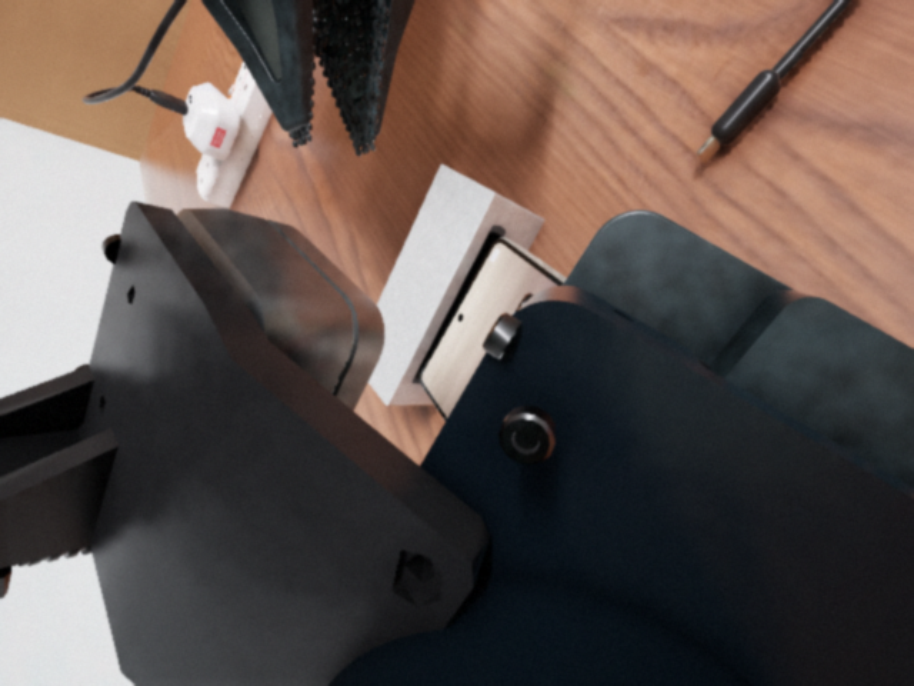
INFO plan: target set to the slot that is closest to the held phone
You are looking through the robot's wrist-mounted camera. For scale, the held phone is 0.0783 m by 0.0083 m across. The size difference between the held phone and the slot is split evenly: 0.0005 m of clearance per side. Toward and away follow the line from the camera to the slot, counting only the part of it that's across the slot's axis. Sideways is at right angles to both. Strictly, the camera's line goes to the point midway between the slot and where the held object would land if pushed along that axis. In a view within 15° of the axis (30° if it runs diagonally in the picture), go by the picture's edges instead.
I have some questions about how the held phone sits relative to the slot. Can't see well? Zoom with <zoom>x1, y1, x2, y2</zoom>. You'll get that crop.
<zoom>270, 110, 580, 420</zoom>
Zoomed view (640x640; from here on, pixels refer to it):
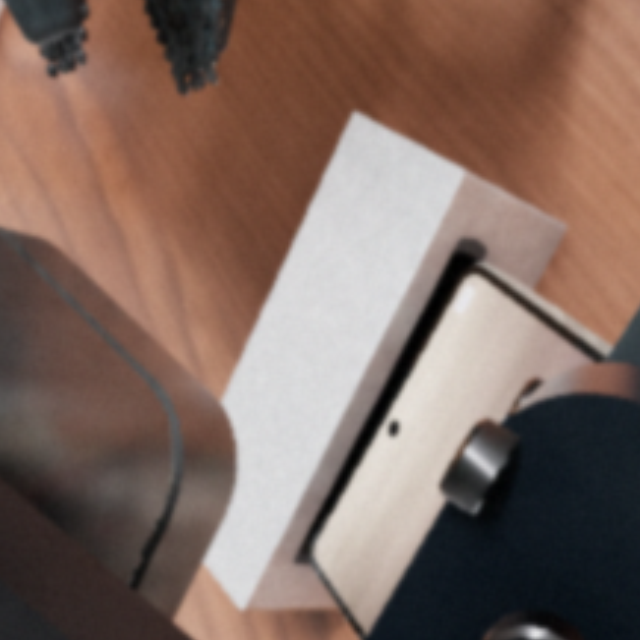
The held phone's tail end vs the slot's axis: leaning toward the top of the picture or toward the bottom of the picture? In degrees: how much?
5° down
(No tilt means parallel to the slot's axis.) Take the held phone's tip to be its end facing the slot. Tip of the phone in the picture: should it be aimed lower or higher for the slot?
lower
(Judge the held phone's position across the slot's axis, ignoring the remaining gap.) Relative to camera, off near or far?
Near
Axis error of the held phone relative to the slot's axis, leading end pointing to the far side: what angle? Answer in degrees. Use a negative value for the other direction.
7
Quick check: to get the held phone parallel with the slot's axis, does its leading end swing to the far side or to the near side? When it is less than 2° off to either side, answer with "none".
Near side
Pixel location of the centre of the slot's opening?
[386, 412]
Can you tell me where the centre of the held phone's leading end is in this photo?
[394, 416]
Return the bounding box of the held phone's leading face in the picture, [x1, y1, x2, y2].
[305, 261, 492, 550]
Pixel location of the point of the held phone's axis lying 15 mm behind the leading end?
[428, 453]
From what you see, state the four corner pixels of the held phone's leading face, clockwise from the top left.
[464, 261], [492, 274], [333, 550], [305, 546]
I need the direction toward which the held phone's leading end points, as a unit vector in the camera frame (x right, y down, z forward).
[-0.47, -0.56, 0.69]
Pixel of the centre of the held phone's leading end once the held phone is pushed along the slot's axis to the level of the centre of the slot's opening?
[376, 401]
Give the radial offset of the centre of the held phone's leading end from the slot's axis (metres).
0.0050
